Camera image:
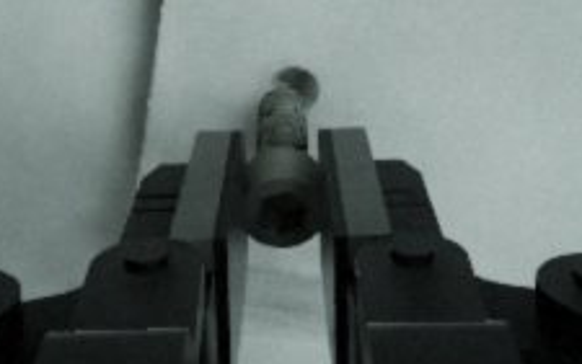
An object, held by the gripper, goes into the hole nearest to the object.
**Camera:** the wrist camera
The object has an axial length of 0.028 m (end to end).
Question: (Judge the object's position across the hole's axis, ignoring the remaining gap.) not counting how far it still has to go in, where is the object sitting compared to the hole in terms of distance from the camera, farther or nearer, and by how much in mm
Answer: farther, 1.8 mm

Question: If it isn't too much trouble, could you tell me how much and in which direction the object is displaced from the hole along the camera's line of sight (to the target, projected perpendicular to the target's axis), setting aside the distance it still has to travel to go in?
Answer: 1.8 mm away from the camera

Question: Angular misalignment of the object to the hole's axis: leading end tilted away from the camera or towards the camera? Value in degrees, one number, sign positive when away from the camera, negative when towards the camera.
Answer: +1

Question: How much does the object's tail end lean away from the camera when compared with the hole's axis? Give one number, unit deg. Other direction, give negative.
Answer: -1
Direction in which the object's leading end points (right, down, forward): [-0.03, -0.40, 0.92]
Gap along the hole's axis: 2.6 mm

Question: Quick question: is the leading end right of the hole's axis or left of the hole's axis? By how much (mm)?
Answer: Left, 1.8 mm

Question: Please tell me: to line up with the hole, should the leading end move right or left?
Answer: Right
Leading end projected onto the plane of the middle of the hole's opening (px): [282, 100]
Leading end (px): [282, 108]
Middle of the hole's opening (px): [292, 90]
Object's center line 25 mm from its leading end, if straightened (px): [282, 204]
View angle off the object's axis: 32°
